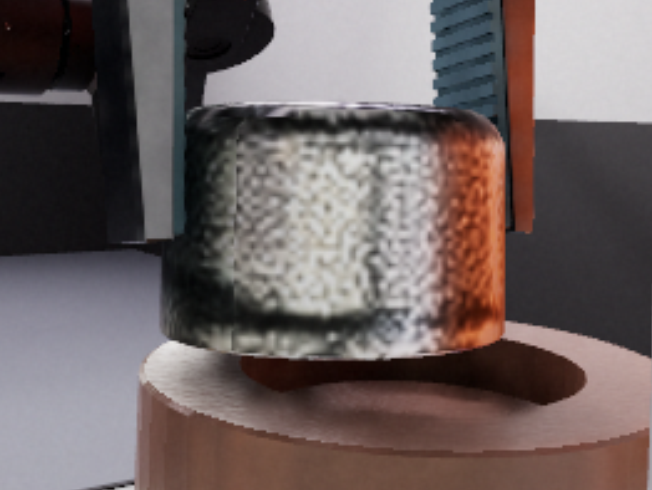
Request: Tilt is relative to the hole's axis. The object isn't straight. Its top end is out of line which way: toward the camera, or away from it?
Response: away

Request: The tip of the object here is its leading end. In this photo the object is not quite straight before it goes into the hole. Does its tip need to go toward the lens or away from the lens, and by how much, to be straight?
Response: Away from the lens, 3°

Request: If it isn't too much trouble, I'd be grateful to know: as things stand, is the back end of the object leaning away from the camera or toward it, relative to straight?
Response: Away

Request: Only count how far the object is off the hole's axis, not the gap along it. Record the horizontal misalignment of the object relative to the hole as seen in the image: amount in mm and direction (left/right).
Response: 15 mm left

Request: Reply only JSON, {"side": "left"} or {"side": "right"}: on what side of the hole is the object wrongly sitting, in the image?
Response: {"side": "left"}
